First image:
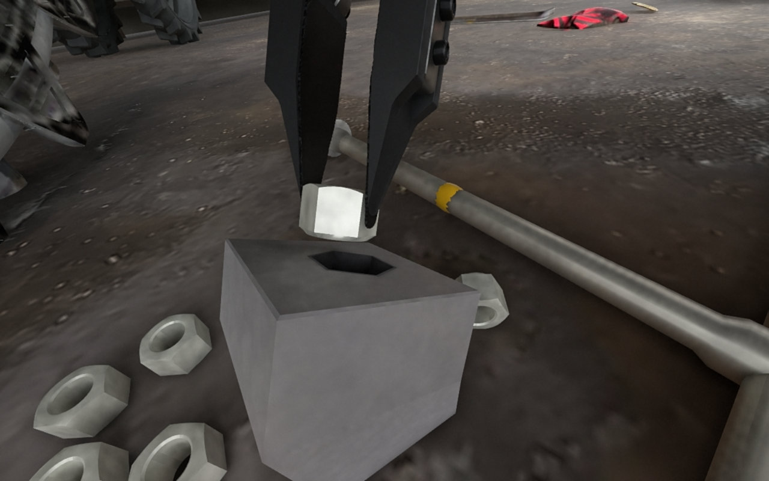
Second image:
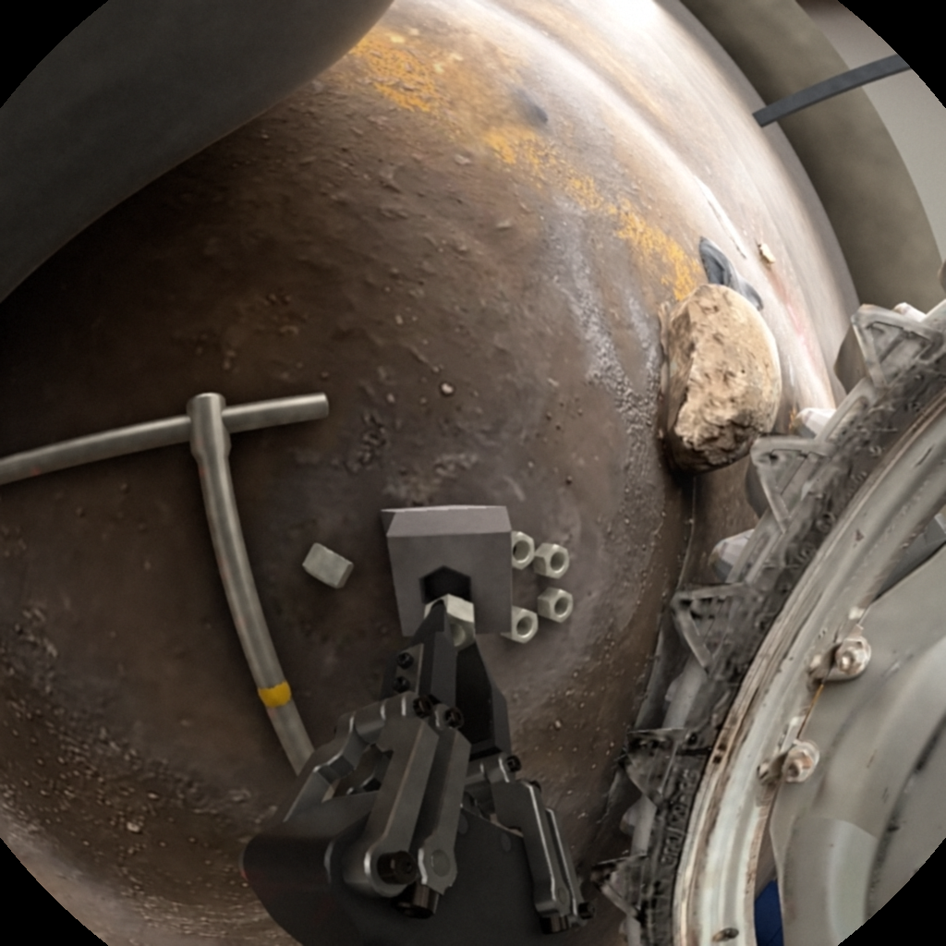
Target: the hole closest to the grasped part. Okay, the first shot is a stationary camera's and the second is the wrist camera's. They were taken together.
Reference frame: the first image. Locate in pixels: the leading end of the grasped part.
(337, 236)

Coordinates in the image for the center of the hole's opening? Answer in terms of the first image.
(353, 261)

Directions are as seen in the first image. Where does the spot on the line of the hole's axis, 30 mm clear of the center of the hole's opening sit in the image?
(369, 152)

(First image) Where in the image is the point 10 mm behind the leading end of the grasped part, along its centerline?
(341, 202)

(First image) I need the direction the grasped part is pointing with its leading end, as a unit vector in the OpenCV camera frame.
[-0.13, 0.98, 0.12]

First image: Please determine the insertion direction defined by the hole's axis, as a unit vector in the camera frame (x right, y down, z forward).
[-0.16, 0.97, 0.17]

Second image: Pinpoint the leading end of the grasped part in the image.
(450, 613)

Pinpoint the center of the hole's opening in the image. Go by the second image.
(445, 590)

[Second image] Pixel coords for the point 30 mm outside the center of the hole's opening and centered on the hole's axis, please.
(442, 634)

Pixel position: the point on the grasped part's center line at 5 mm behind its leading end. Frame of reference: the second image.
(450, 620)

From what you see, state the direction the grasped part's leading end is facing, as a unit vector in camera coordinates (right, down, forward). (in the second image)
[-0.01, -0.35, 0.94]

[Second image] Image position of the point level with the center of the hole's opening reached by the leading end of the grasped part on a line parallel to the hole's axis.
(450, 605)

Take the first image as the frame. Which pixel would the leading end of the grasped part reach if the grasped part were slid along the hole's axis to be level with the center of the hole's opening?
(334, 254)

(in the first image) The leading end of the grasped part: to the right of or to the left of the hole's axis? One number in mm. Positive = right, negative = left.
-5

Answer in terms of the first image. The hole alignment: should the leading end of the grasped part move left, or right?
Right

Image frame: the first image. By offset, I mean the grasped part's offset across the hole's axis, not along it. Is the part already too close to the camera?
No

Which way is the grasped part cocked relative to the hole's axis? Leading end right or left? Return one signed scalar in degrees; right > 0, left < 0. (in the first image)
1
